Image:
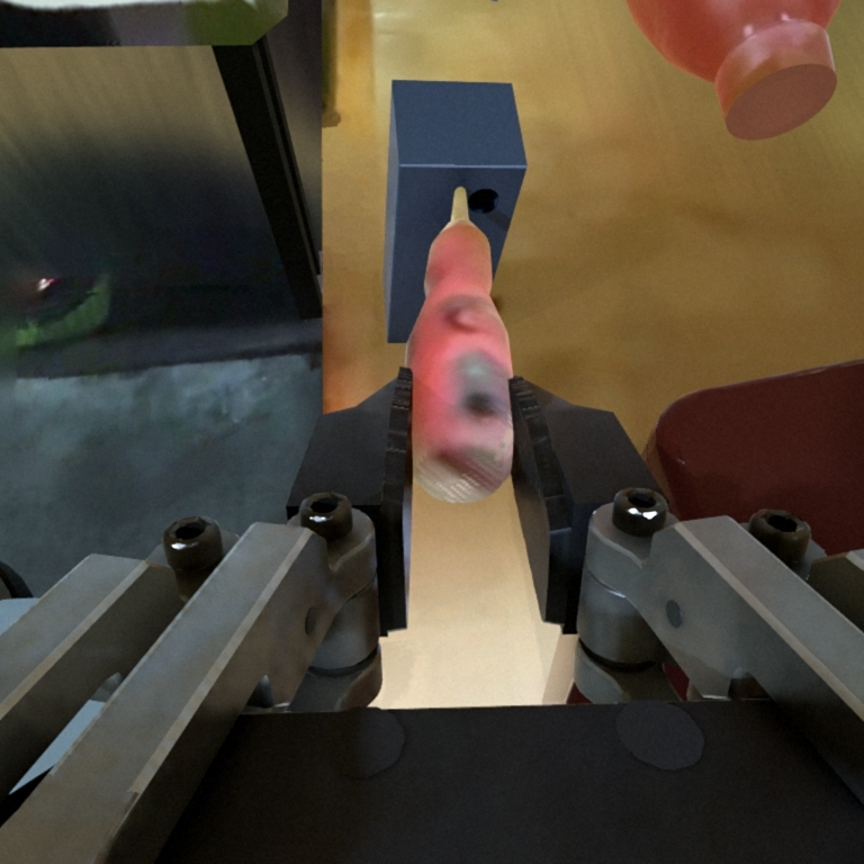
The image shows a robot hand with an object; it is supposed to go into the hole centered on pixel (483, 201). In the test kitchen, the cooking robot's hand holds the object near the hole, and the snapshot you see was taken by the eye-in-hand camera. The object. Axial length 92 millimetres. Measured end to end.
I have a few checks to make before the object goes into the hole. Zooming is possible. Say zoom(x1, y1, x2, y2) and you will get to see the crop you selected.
zoom(350, 150, 510, 310)
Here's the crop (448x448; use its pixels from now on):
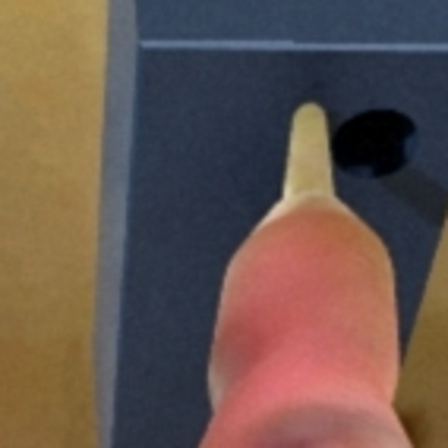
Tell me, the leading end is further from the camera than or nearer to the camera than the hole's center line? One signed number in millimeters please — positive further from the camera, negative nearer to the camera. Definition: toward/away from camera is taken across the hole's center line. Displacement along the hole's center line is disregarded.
-6.5
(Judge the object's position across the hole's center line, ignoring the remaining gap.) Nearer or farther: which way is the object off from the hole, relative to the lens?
Nearer
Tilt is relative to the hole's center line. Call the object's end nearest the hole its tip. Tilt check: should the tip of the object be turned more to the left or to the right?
left
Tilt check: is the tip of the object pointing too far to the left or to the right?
right
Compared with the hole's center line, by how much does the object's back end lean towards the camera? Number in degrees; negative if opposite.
15
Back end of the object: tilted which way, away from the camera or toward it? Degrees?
Toward the camera, 15°
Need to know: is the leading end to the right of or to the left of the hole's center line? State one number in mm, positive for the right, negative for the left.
-5.9
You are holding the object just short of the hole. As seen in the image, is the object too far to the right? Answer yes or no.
No
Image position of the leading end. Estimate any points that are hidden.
(309, 120)
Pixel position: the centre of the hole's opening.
(374, 144)
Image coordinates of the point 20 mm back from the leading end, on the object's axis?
(311, 248)
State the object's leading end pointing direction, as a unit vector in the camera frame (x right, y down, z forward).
[0.01, -0.79, 0.62]
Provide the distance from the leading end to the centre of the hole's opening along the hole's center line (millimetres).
1.6
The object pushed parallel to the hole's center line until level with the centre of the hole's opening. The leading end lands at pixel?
(307, 107)
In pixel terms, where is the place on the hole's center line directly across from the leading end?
(376, 157)
